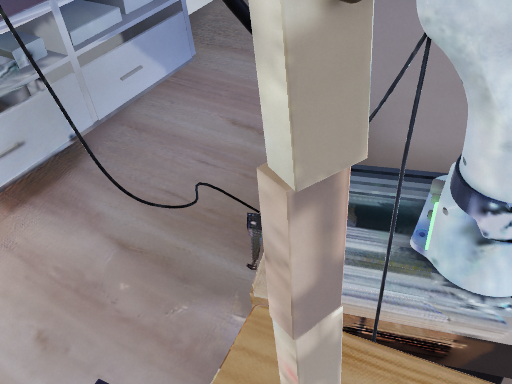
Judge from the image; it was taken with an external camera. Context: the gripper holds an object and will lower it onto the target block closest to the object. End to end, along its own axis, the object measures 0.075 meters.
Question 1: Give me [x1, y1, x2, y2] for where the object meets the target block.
[180, 0, 450, 270]
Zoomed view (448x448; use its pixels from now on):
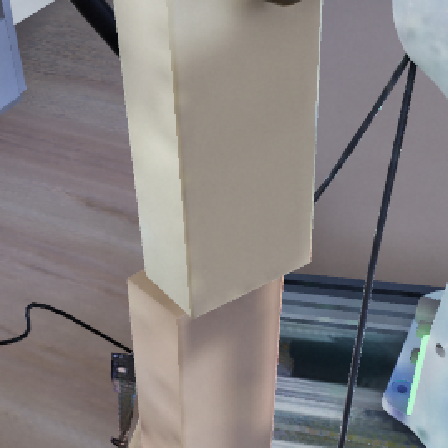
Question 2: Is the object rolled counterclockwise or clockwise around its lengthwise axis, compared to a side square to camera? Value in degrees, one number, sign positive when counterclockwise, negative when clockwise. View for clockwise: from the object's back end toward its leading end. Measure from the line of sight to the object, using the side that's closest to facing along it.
35
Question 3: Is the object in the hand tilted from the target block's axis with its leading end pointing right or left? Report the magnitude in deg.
Right, 1°
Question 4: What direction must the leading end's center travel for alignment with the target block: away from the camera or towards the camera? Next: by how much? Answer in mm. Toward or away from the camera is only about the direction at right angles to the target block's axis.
Away, 3.6 mm
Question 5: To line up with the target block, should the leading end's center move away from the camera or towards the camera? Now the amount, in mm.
Away, 3.6 mm
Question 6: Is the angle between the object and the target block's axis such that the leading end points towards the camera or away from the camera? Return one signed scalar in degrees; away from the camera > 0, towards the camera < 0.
-1
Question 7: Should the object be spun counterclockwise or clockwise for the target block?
Counterclockwise
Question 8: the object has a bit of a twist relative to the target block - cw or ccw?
cw
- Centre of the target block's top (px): (205,267)
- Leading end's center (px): (227,269)
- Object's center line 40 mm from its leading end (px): (222,48)
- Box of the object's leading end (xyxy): [144, 224, 312, 321]
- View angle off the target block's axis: 52°
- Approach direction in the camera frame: [0.08, 0.75, 0.66]
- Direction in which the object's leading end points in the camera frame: [0.10, 0.75, 0.65]
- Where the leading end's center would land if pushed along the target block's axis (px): (227,279)
